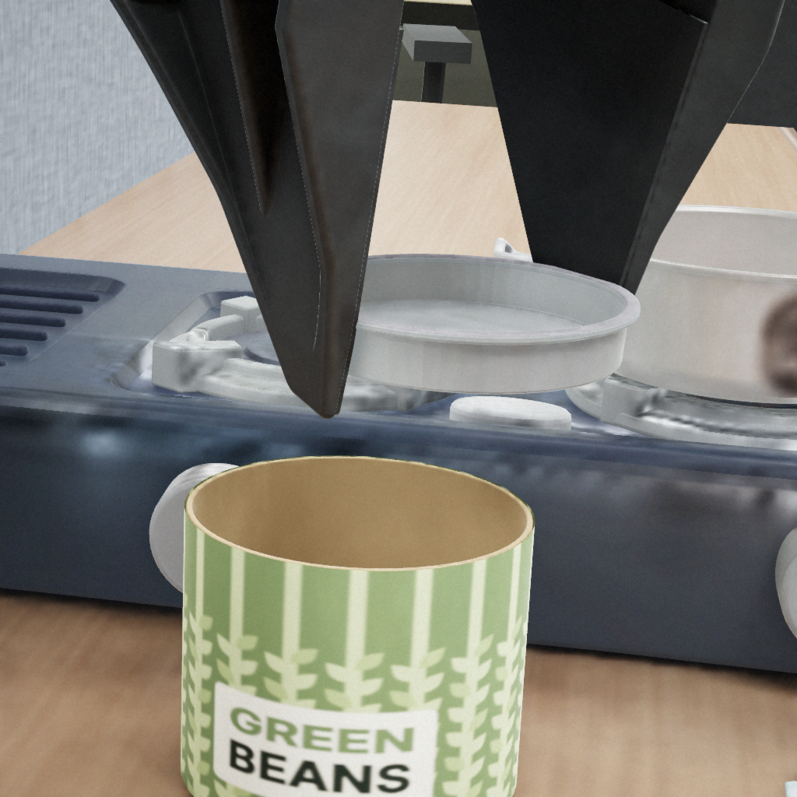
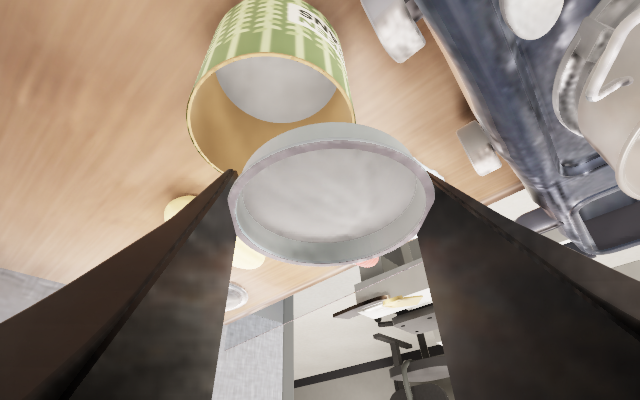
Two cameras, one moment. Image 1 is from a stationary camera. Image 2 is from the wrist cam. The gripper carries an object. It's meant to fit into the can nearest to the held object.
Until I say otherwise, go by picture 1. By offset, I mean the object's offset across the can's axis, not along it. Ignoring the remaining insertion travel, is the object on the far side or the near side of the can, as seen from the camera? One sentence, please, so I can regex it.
It is on the far side.
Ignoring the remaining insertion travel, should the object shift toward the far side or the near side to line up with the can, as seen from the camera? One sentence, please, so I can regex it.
It should shift toward the near side.
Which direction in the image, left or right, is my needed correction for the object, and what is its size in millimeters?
Left, 16.3 mm
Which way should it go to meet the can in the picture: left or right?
Left
